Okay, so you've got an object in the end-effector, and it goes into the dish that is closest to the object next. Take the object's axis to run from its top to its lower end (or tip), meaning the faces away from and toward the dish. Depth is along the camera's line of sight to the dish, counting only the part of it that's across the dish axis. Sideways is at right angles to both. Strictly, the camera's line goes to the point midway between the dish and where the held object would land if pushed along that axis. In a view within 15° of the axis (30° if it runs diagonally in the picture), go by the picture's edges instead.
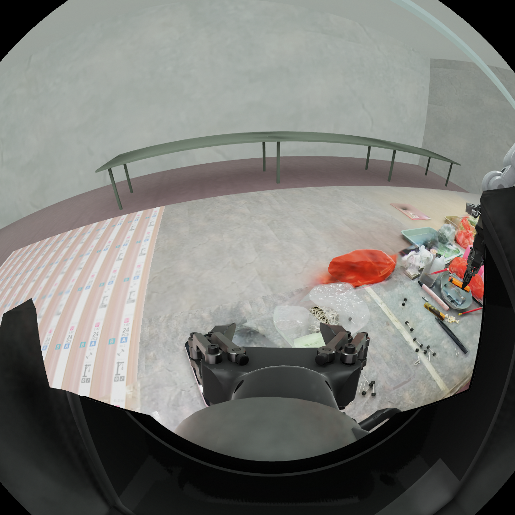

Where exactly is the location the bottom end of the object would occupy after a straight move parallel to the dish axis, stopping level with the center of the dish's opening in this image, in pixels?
(455, 290)

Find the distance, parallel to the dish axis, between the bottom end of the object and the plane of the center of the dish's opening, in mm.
Hard to tell from this far: roughly 0 to 82 mm. A closer look would help.

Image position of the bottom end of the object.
(458, 285)

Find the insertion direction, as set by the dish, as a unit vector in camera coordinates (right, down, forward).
[0.04, 0.78, 0.63]

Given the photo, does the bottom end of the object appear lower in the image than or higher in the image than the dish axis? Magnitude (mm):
Hard to tell from this view: somewhere between 12 mm higher and 3 mm lower. I'd look again from closer, or from another side.

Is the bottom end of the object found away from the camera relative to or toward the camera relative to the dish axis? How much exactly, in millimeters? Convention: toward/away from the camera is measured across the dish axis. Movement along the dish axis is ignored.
Can't tell exactly from this view: somewhere between 23 mm toward and 5 mm away. I'd look again from closer, or from another side.

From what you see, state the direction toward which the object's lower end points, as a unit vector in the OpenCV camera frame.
[0.04, 0.77, 0.64]
